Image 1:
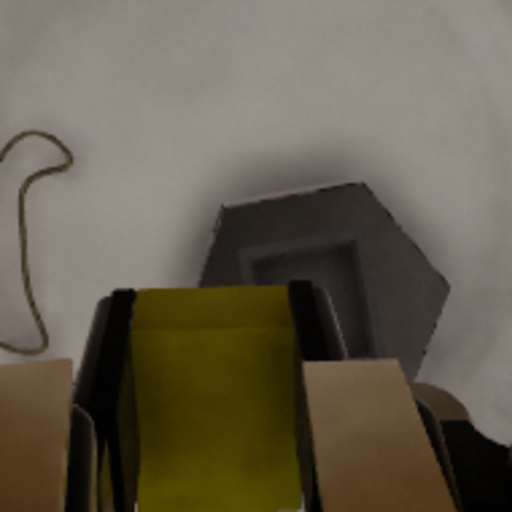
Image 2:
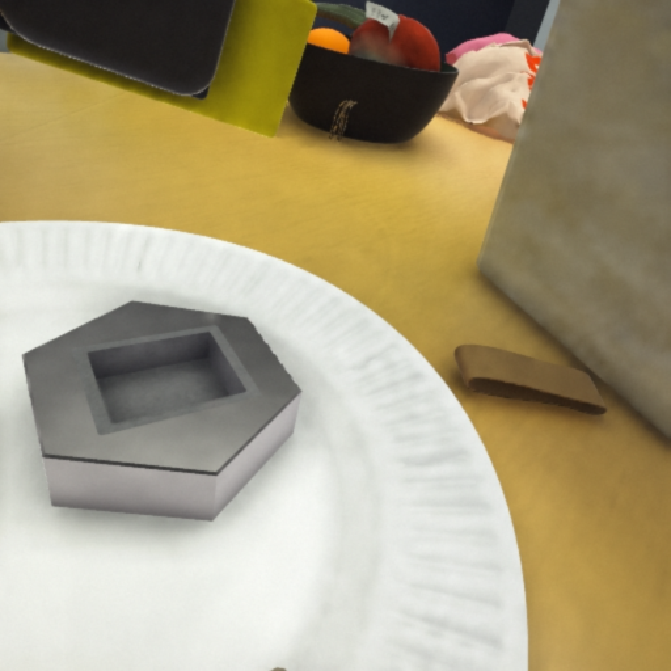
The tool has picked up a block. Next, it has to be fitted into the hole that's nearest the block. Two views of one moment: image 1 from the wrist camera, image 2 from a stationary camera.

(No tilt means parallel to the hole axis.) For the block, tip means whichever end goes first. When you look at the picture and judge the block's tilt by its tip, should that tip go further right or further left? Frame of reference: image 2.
The tip should go further right.
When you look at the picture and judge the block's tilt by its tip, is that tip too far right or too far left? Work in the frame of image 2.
The tip is too far left.
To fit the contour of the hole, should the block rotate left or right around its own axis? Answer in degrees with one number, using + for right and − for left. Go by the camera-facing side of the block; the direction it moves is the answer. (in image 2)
+9
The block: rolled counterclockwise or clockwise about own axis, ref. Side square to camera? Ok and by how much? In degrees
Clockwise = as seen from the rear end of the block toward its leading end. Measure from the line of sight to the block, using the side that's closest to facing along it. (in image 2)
8° counterclockwise
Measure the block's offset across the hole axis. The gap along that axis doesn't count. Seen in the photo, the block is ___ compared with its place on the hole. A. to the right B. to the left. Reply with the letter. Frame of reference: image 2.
B
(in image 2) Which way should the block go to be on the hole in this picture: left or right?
right
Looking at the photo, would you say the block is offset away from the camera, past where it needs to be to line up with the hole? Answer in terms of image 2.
No
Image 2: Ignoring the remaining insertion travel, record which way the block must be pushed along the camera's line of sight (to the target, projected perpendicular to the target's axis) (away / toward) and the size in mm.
Away, 27.5 mm
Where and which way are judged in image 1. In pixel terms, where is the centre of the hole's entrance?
(314, 312)
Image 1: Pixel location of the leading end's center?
(216, 372)
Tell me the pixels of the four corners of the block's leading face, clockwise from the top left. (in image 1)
(135, 287), (292, 283), (291, 451), (145, 454)
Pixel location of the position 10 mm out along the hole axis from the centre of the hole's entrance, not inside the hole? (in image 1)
(319, 320)
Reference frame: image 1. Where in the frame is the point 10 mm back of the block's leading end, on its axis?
(216, 402)
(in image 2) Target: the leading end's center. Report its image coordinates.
(146, 77)
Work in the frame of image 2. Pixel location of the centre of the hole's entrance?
(166, 371)
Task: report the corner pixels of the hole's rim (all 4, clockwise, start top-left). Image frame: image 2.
(86, 352), (209, 331), (247, 391), (111, 424)
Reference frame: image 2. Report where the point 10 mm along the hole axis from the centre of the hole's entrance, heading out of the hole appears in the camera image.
(167, 342)
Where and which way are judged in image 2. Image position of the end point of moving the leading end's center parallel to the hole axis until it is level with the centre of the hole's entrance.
(151, 450)
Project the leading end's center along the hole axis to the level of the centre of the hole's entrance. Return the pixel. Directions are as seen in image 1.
(213, 290)
